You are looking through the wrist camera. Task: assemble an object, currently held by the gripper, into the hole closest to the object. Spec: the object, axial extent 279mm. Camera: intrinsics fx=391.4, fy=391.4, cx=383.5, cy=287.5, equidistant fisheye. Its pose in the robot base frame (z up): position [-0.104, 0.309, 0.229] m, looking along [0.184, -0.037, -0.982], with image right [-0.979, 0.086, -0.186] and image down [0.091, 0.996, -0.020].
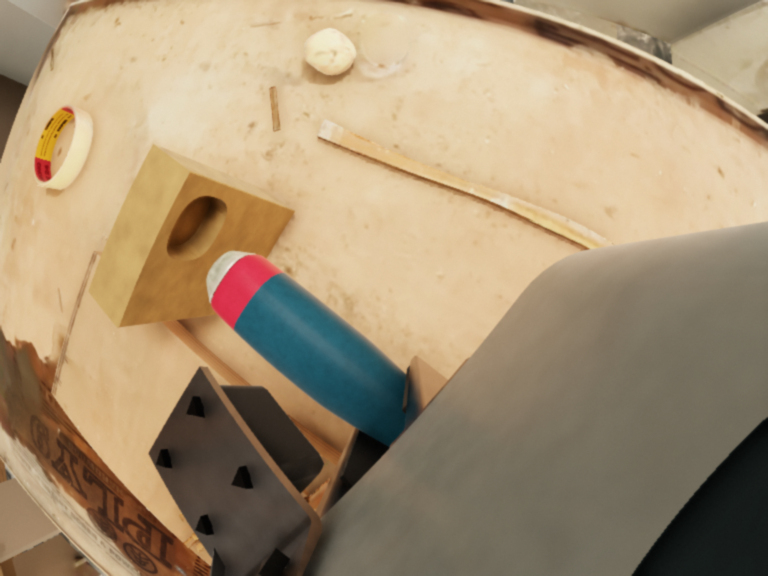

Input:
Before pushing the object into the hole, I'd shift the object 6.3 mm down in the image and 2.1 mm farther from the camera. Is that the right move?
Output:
No. That move goes the wrong way. Tilt the object's tail end 9° closer to the camera, pivoting on its leading end. Shift the object 6.3 mm up in the image and 2.1 mm farther from the camera. Then guide it straight in.
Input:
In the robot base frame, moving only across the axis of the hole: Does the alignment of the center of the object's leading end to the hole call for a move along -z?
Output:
Yes
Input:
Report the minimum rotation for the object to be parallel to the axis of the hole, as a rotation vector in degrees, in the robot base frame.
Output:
[5, 6, 4]
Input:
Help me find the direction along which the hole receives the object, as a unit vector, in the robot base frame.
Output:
[0.77, -0.64, 0.00]
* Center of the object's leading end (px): (219, 266)
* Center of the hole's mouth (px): (197, 229)
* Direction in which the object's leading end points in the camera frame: [-0.78, -0.62, 0.02]
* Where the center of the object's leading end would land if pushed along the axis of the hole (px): (187, 238)
